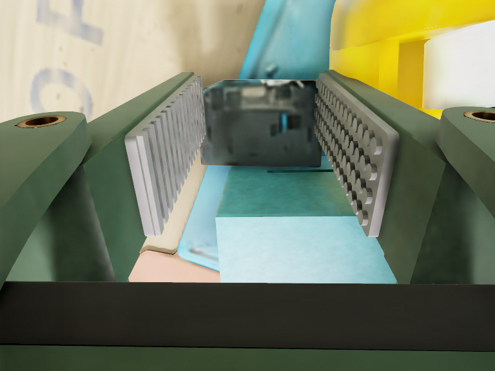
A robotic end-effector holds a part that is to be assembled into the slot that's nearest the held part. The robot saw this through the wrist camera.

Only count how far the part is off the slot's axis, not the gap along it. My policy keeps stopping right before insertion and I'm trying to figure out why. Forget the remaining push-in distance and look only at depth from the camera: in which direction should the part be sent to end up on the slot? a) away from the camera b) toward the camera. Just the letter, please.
b
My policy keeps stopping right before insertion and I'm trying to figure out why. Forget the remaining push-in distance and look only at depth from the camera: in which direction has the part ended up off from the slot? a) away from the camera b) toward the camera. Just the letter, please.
a
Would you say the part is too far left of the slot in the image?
Yes
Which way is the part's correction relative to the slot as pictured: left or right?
Right
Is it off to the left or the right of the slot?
left
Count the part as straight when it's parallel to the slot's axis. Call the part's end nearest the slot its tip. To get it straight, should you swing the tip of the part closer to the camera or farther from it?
farther
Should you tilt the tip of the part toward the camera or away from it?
away
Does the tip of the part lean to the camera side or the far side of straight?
It leans to the camera side, by 6°.
